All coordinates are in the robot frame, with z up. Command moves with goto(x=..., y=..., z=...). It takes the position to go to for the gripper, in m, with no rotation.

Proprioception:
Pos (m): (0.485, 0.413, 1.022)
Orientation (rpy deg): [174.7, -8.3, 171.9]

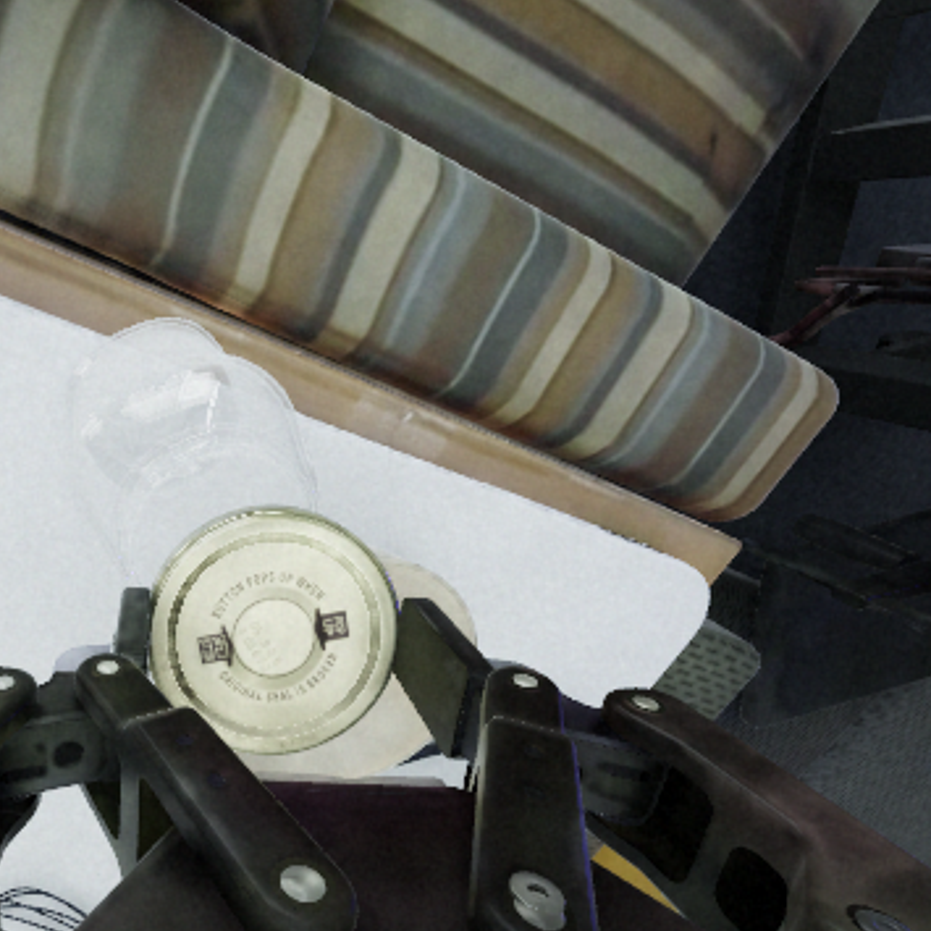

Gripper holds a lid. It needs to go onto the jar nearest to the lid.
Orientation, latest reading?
[174.7, -8.3, 171.9]
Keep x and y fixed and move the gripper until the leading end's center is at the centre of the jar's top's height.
goto(x=0.485, y=0.413, z=1.007)
